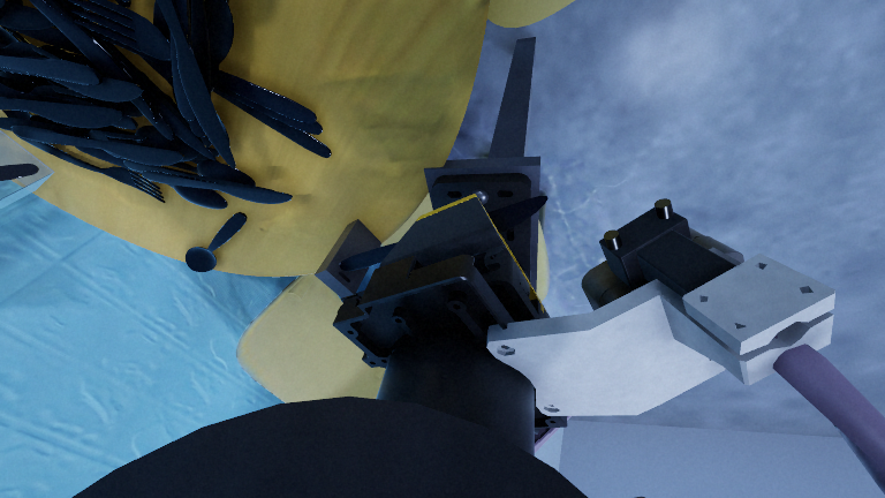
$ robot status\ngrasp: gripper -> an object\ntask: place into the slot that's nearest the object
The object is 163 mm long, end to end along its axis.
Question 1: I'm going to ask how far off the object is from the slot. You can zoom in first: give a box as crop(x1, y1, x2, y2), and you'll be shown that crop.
crop(300, 200, 420, 320)
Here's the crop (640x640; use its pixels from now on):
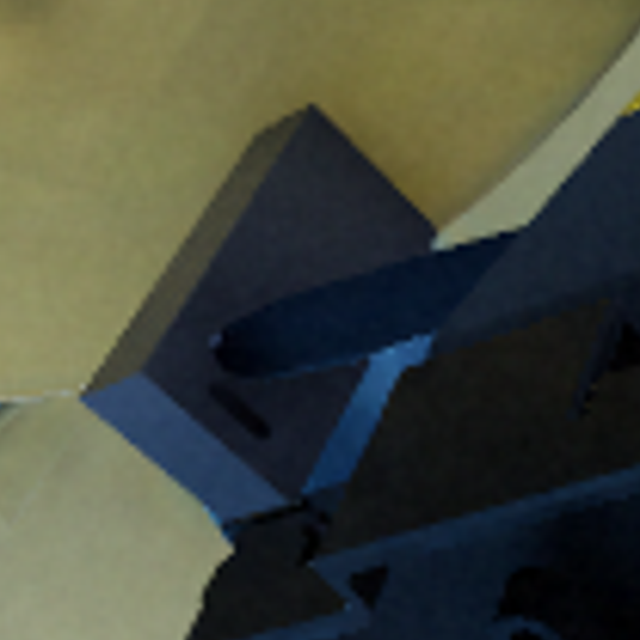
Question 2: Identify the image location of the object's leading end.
(224, 359)
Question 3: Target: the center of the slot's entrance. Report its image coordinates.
(239, 410)
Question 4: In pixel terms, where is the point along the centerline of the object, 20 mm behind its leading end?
(323, 330)
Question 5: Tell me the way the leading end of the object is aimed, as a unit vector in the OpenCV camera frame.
[-0.84, 0.23, 0.50]
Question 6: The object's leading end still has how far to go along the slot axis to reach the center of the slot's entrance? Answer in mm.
0.4 mm
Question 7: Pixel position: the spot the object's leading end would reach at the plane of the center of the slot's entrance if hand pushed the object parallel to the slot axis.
(222, 360)
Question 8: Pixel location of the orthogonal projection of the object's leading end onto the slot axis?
(241, 410)
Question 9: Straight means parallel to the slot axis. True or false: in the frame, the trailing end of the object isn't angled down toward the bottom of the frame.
False
